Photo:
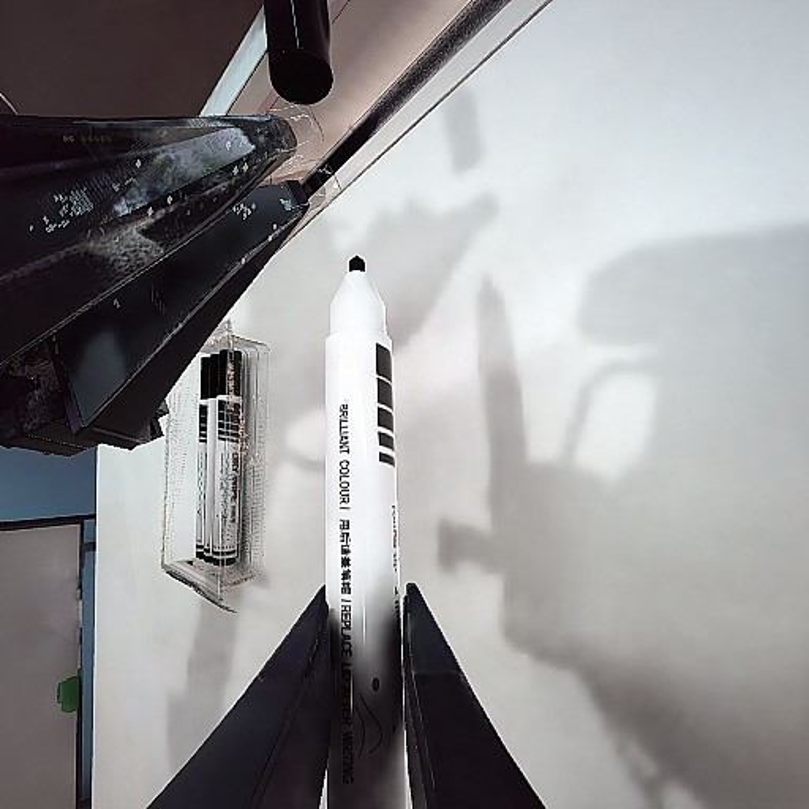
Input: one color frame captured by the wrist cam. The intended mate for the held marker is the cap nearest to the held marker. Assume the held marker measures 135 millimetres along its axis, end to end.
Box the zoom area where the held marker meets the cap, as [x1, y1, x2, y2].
[160, 0, 650, 490]
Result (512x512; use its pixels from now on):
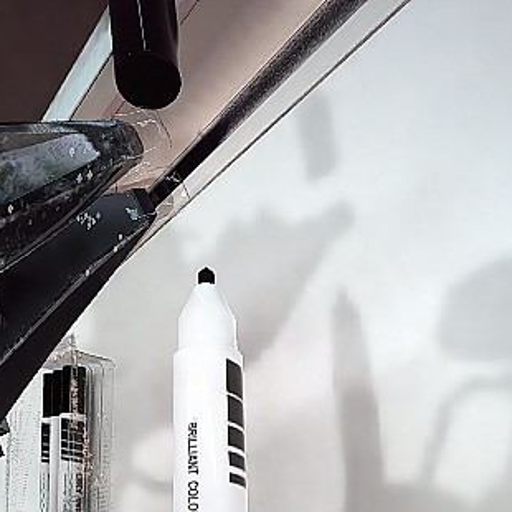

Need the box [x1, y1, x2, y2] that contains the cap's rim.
[118, 54, 178, 107]

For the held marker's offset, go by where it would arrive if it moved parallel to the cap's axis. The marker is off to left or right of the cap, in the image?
Right

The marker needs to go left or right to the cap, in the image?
Left

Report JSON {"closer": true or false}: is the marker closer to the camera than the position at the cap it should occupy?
{"closer": false}

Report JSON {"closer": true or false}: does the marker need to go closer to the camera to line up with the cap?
{"closer": true}

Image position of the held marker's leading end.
x=206, y=266

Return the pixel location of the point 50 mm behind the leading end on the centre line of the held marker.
x=210, y=476

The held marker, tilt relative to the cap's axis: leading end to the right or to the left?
Right

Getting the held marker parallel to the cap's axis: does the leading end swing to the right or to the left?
Left

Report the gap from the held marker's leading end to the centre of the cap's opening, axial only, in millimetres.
41.2 mm

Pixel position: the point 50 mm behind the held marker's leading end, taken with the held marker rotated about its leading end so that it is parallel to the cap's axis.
x=231, y=474

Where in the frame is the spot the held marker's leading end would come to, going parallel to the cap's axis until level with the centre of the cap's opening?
x=188, y=123

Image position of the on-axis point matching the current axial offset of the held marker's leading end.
x=164, y=239

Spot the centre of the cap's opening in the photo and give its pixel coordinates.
x=148, y=82
